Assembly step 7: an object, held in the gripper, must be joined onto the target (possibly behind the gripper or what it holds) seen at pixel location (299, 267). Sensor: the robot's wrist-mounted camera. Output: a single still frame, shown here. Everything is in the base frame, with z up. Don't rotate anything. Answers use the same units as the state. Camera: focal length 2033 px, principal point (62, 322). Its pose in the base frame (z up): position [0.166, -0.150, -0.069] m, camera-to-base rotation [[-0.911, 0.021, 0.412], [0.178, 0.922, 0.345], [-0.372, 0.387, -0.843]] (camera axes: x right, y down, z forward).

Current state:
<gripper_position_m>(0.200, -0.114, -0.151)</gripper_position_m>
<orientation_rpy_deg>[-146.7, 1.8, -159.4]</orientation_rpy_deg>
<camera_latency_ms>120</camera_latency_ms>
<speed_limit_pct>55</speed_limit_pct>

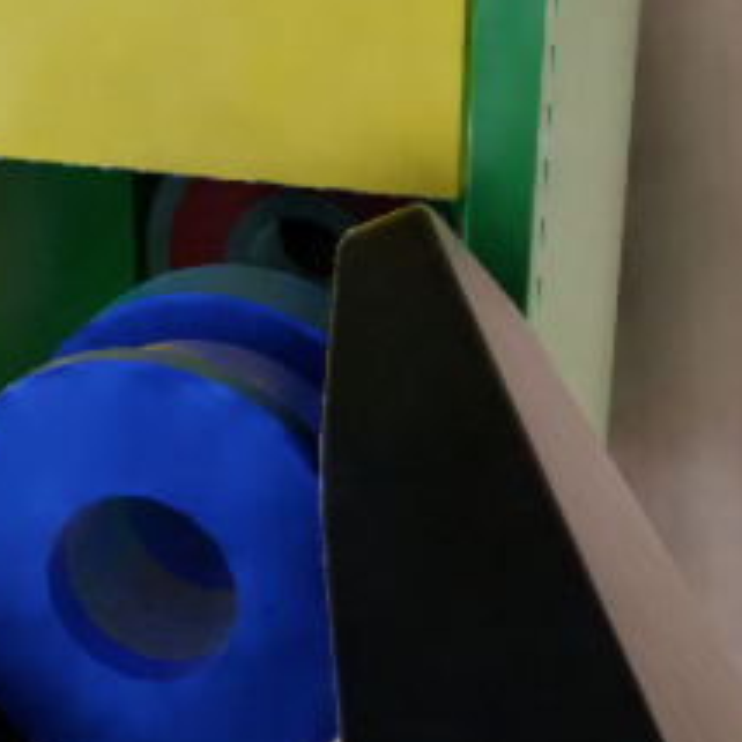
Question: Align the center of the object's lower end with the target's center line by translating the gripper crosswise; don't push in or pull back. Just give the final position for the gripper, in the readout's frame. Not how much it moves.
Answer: (0.204, -0.115, -0.151)

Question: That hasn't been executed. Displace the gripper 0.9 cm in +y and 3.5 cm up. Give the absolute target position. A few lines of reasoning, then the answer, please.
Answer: Now at (0.200, -0.114, -0.151)
Move by (0.000, 0.009, 0.035)
x: 0.200 + 0.000 = 0.200
y: -0.114 + 0.009 = -0.105
z: -0.151 + 0.035 = -0.116
=> (0.200, -0.105, -0.116)
